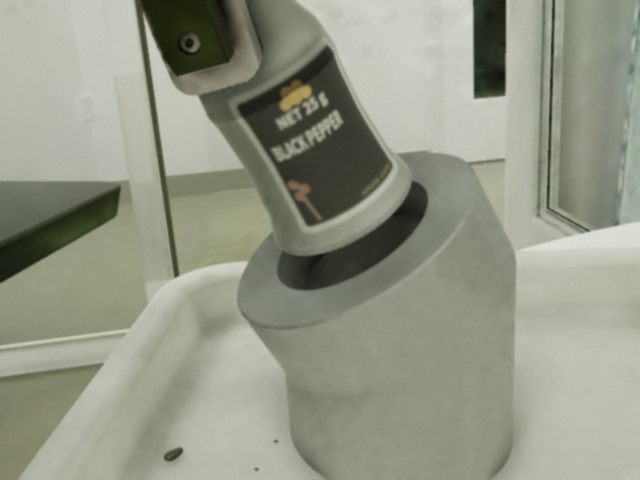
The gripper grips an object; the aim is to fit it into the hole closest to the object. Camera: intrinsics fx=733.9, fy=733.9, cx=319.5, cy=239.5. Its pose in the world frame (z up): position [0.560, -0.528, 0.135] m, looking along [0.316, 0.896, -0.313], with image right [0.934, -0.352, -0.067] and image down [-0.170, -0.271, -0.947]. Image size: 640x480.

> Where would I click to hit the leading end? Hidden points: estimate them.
(343, 207)
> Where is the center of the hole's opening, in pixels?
(350, 231)
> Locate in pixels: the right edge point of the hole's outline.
(423, 186)
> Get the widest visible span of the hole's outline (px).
171 px
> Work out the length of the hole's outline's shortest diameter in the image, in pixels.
74 px
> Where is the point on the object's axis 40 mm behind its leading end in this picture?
(277, 90)
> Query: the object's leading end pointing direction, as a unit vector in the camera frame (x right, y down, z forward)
[0.46, 0.76, 0.46]
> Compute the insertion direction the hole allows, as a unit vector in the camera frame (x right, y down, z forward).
[0.49, 0.76, 0.42]
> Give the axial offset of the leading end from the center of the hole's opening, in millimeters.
4 mm
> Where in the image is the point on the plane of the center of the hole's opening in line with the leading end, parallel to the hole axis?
(349, 217)
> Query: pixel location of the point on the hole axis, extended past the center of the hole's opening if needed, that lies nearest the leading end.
(344, 222)
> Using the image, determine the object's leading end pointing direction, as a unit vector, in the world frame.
[0.44, 0.04, -0.90]
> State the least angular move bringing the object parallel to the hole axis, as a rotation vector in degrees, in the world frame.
[-2, -1, -1]
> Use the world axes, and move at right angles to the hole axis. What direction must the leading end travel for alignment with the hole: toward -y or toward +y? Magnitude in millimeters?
-y, 8 mm
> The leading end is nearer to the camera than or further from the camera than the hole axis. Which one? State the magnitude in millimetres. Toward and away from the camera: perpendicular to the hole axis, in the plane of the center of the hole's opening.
Further, 9 mm
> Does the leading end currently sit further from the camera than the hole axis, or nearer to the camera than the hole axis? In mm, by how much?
Further, 9 mm
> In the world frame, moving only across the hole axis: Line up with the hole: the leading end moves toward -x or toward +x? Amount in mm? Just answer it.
-x, 3 mm
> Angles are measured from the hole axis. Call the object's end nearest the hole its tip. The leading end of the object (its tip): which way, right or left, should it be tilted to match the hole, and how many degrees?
Right, 2°
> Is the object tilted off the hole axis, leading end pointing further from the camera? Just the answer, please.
Yes
